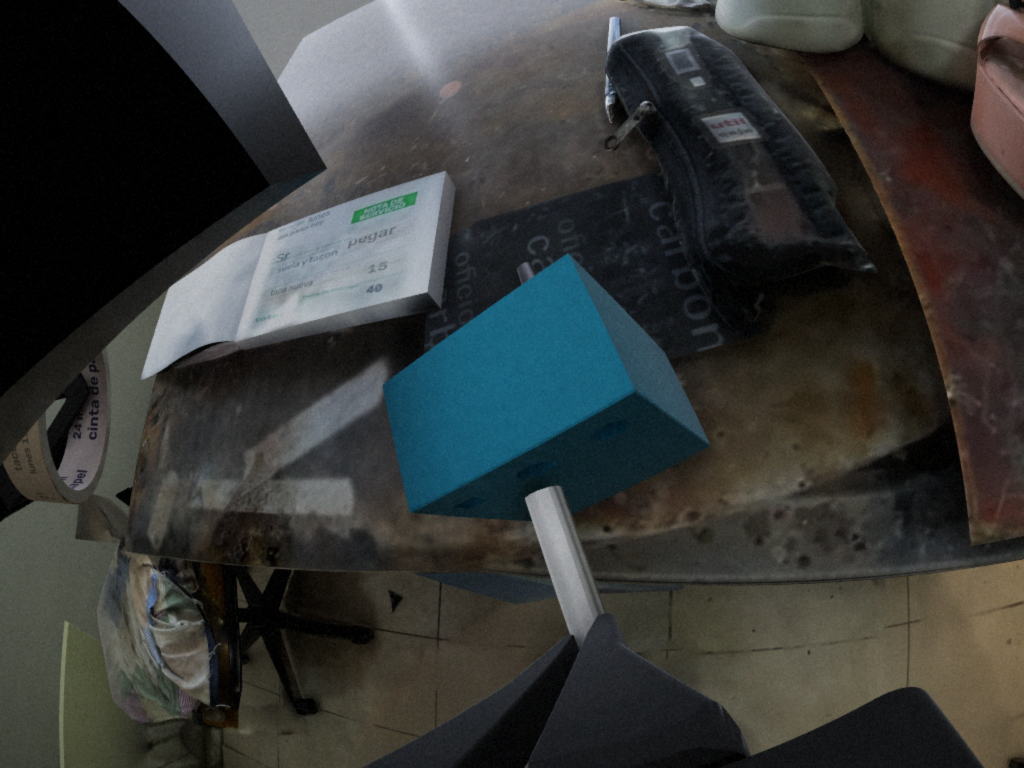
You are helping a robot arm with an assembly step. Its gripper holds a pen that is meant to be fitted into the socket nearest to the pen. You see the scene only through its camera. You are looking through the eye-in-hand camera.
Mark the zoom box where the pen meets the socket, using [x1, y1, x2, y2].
[470, 420, 660, 610]
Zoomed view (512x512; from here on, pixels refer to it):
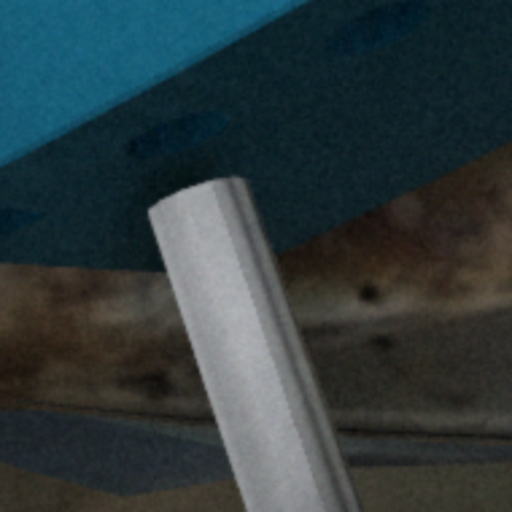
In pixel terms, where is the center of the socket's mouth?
(176, 135)
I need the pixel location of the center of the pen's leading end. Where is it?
(198, 198)
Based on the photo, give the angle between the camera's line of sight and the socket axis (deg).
72.5
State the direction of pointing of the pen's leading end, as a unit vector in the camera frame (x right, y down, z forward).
[-0.29, -0.84, 0.45]
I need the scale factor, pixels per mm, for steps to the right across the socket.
10.1
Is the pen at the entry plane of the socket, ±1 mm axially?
no
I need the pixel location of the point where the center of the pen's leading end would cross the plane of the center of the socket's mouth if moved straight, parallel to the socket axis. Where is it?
(173, 126)
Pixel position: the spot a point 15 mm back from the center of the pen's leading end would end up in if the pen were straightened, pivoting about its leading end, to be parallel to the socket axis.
(248, 345)
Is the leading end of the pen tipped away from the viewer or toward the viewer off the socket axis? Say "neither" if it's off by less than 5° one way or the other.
neither
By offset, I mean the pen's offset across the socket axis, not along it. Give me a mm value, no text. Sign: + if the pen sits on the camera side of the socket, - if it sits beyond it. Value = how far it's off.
3.1
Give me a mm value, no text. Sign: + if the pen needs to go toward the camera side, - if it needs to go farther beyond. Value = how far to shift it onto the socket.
-3.1
